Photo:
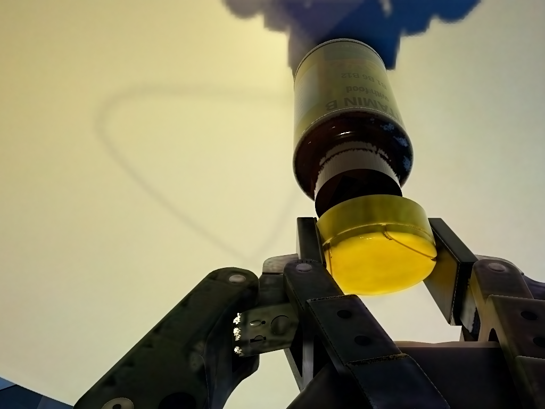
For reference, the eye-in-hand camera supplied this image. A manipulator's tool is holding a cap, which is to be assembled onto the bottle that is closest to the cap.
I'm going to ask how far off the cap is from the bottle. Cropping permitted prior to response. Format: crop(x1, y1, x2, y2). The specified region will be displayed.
crop(300, 130, 480, 310)
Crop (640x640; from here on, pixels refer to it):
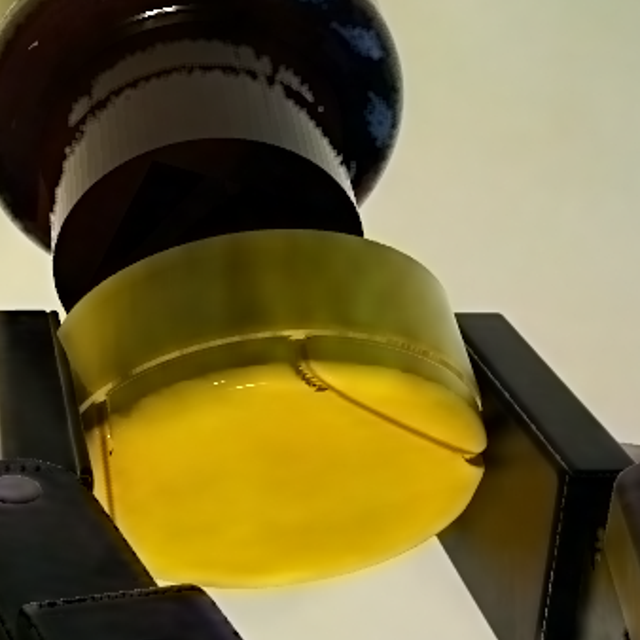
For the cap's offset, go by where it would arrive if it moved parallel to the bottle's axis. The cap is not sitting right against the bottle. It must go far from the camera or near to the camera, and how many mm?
Near to the camera, by 2.1 mm.
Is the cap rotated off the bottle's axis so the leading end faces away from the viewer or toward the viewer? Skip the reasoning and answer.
Toward
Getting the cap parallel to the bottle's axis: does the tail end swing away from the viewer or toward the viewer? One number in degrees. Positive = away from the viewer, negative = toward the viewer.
-14
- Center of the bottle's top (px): (206, 263)
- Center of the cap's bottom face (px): (248, 350)
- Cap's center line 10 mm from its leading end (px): (263, 437)
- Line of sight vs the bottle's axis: 40°
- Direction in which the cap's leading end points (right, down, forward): [-0.01, -0.80, 0.60]
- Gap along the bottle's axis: 11.8 mm
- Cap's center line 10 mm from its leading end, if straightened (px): (260, 422)
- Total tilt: 14°
